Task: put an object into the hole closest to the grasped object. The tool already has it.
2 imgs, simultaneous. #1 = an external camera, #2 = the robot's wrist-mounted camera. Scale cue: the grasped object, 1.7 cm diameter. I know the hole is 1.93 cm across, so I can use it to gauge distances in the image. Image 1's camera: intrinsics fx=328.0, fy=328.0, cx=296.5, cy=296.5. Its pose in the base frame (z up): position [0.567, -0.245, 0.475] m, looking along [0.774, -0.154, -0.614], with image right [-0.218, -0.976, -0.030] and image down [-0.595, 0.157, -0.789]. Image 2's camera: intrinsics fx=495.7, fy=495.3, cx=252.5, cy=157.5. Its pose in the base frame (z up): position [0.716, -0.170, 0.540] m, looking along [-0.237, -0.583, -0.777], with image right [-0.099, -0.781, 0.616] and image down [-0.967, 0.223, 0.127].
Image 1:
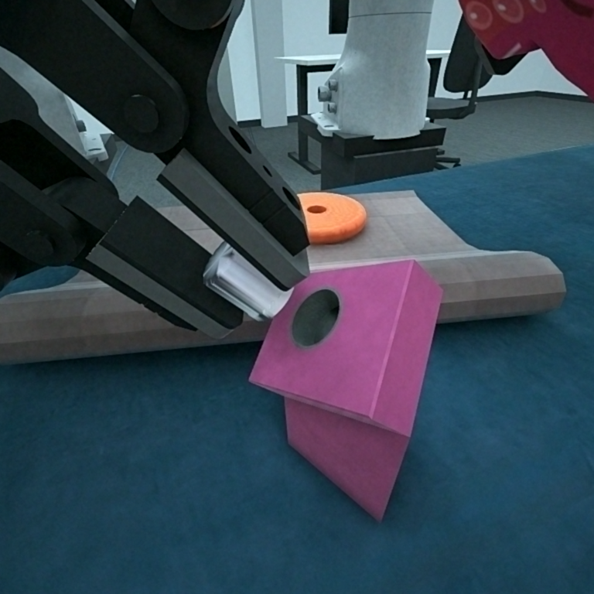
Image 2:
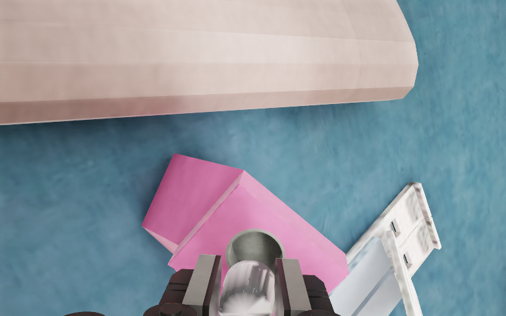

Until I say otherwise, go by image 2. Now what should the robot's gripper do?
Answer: Swing the object's tail end 3° away from the viewer, pivoting on its leading end. Move the object 2 mm toward the viewer. Then guide it straight in.
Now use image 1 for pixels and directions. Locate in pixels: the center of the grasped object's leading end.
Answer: [273, 293]
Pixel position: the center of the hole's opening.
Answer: [314, 316]
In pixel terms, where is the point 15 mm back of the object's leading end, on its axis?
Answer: [229, 263]
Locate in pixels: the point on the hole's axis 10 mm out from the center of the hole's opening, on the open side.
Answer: [291, 301]
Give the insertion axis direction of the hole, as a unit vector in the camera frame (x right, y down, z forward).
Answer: [0.69, 0.47, 0.55]
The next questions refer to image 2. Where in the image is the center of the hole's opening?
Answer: [255, 256]
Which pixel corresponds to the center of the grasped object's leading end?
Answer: [250, 284]
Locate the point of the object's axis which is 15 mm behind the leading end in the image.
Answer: [245, 307]
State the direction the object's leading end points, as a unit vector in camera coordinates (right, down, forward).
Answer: [0.09, -0.20, 0.98]
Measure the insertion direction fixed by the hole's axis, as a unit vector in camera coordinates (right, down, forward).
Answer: [0.09, -0.25, 0.97]
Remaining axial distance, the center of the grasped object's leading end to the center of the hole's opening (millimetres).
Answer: 17 mm
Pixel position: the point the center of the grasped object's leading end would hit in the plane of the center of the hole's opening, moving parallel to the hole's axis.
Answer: [255, 260]
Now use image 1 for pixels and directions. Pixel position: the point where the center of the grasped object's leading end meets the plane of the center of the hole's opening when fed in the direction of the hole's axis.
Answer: [315, 320]
